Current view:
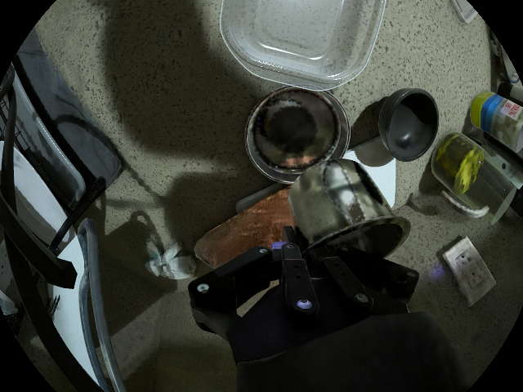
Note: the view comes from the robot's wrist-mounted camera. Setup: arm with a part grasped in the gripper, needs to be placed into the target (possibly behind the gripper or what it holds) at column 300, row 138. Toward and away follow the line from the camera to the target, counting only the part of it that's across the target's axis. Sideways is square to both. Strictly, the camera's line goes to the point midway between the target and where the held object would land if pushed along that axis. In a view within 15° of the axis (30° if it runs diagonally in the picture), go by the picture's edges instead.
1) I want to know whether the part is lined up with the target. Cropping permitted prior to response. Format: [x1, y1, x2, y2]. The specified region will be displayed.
[160, 40, 410, 290]
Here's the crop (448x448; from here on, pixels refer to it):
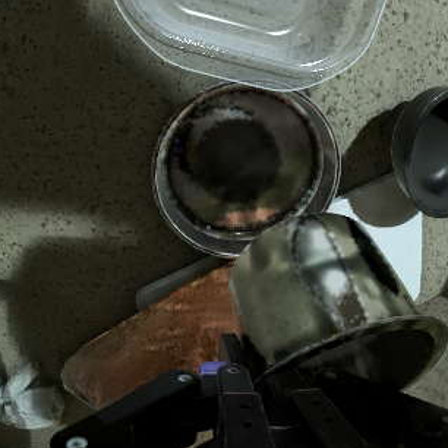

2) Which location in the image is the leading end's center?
(303, 272)

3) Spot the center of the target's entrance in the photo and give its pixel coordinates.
(251, 177)

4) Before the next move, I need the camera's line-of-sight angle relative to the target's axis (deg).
25.1

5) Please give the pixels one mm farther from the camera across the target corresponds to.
1.3

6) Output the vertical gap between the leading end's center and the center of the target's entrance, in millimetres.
69

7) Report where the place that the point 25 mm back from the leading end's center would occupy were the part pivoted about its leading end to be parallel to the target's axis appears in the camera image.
(318, 300)

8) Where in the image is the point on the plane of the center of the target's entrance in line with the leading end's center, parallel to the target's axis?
(271, 215)

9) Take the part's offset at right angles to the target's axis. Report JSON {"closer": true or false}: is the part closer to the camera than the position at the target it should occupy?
{"closer": false}

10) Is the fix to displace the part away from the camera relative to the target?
No

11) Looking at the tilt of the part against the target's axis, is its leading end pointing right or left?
right

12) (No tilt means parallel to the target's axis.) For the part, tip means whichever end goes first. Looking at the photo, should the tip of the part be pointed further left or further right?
It should be pointed further left.

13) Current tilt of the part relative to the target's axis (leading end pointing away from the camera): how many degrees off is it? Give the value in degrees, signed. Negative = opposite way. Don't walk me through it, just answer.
-6.6

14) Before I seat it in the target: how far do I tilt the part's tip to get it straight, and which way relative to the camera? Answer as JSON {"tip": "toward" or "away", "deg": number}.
{"tip": "away", "deg": 6.6}
